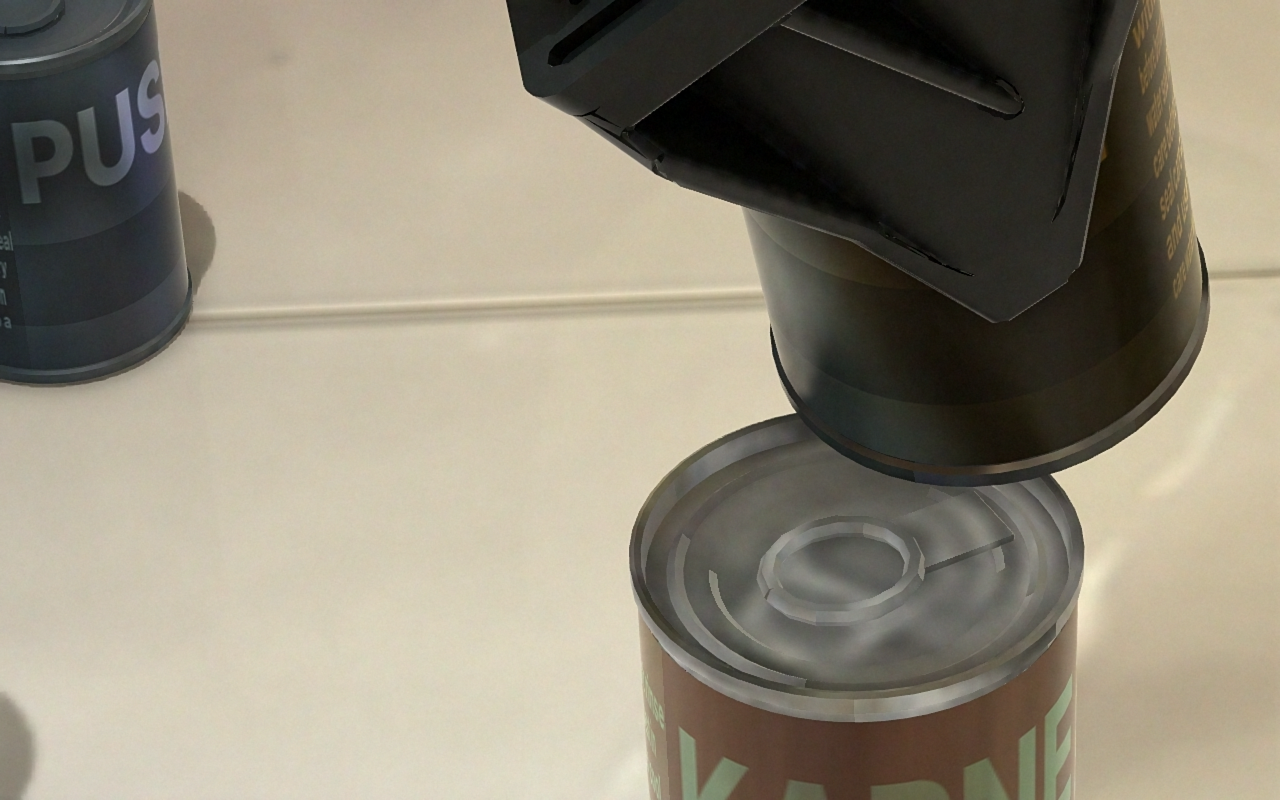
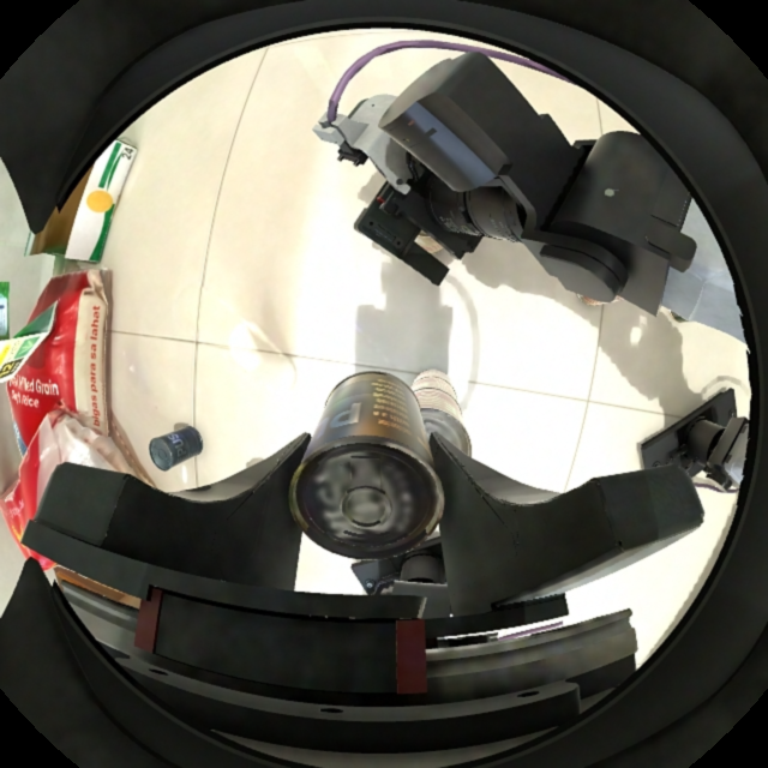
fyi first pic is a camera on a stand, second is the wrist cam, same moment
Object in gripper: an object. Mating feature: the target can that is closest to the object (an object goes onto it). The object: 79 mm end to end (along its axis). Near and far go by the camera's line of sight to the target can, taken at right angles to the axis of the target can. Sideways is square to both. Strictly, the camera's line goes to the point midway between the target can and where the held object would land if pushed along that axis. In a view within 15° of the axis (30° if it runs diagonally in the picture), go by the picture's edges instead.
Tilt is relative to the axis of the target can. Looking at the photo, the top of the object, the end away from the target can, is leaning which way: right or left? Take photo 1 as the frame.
left
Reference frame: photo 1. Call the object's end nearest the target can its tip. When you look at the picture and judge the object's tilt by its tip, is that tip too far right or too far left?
The tip is too far right.
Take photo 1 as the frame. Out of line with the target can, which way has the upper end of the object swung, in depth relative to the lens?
Toward the lens
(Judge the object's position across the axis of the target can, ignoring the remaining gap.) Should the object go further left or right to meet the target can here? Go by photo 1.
left
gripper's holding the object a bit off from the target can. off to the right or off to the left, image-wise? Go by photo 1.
to the right
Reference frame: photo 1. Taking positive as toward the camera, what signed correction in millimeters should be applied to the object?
+33.0 mm
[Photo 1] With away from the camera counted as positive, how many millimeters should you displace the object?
-33.0 mm
